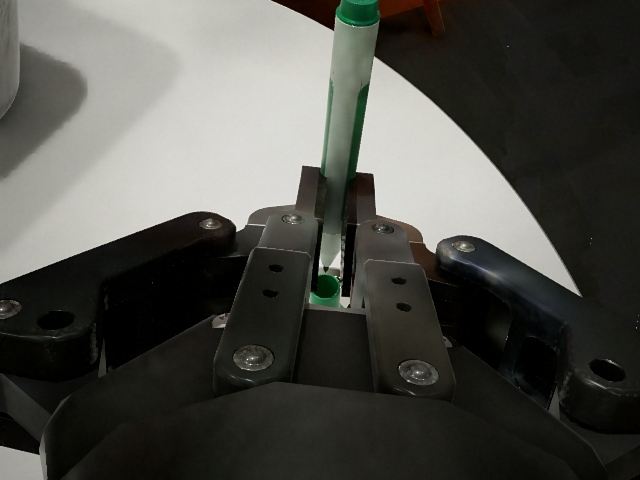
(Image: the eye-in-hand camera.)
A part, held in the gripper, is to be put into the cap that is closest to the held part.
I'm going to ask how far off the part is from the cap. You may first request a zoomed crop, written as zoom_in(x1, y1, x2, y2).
zoom_in(260, 200, 380, 320)
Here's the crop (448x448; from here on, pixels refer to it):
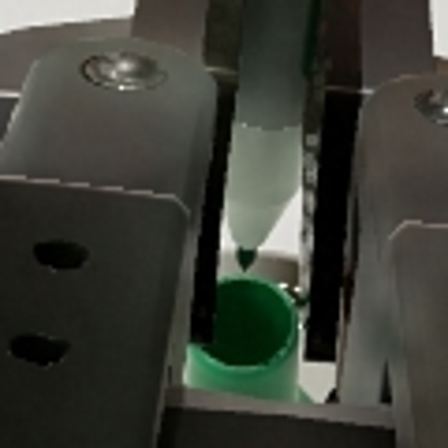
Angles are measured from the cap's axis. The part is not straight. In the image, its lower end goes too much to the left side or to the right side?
left
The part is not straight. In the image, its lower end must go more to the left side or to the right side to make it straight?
right
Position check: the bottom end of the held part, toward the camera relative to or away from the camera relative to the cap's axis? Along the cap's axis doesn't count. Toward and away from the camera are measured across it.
Away
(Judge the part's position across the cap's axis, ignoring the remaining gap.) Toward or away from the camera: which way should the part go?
Toward the camera
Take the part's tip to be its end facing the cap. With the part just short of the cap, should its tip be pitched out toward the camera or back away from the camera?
Back away from the camera
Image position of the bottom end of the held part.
(244, 272)
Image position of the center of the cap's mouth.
(241, 322)
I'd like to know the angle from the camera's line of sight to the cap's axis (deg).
29°
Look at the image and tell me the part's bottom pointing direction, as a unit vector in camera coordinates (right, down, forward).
[-0.07, 0.67, 0.74]
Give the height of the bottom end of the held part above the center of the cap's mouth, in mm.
5.4 mm
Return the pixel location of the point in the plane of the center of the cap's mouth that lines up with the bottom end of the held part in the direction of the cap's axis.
(244, 301)
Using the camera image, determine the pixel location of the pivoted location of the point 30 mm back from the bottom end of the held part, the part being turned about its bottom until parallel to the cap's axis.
(242, 86)
